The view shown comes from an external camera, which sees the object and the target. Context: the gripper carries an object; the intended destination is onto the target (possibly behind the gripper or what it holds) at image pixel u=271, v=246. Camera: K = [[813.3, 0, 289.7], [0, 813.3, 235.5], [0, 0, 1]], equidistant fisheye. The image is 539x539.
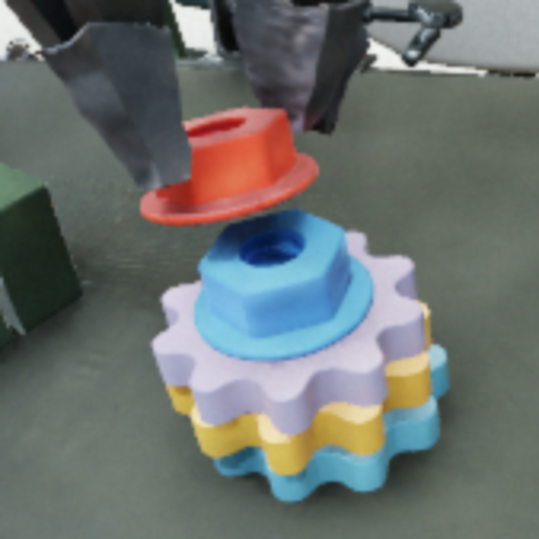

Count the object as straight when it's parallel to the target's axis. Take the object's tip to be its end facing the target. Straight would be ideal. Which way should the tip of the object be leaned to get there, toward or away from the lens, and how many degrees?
Away from the lens, 12°
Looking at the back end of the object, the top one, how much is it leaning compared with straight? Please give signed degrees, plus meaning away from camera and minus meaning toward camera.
+12°
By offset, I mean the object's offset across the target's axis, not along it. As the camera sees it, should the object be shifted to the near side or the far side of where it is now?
the near side
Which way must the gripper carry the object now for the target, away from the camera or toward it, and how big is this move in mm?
Toward the camera, 13 mm.
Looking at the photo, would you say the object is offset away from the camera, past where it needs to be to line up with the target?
Yes
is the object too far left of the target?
yes
